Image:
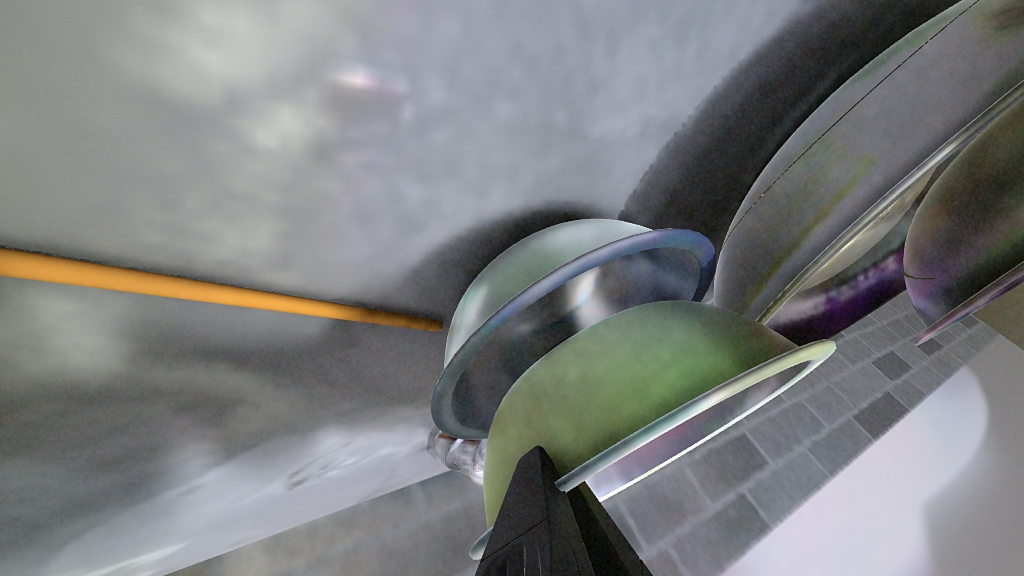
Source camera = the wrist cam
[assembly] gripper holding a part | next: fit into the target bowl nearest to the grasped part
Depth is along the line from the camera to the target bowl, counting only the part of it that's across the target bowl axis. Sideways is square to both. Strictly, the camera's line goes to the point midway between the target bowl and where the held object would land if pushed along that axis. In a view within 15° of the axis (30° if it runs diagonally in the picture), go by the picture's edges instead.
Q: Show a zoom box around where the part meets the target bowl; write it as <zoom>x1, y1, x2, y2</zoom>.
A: <zoom>280, 90, 740, 550</zoom>
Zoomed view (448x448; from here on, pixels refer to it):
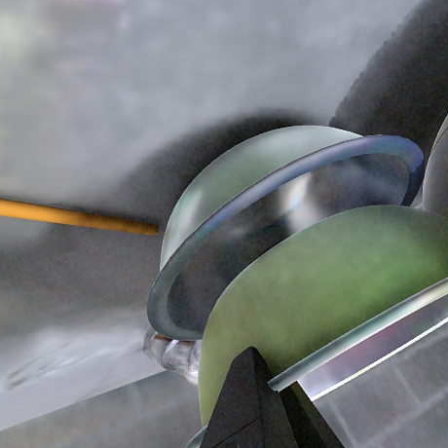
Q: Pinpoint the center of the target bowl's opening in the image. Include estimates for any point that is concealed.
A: (295, 257)
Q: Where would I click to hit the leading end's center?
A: (304, 268)
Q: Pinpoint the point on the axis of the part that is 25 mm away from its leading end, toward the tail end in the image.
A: (331, 312)
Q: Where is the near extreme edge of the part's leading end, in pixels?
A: (282, 237)
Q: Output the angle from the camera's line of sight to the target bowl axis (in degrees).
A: 69.9
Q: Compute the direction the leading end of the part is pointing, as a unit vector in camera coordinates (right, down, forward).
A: [-0.43, -0.74, 0.52]
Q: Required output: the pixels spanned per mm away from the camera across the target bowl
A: 0.6
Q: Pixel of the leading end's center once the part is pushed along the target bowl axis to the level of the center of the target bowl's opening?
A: (291, 250)
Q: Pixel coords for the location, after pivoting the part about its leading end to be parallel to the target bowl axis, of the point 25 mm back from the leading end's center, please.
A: (332, 311)
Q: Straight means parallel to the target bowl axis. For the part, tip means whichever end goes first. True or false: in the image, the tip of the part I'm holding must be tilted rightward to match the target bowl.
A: False
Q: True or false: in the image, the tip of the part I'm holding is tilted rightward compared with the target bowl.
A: True
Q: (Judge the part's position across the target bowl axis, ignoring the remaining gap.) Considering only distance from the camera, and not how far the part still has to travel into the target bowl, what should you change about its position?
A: Move it farther from the camera
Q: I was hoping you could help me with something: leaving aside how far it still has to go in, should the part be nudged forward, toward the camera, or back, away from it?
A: back
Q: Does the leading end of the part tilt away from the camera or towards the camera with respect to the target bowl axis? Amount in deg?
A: 1.4° towards
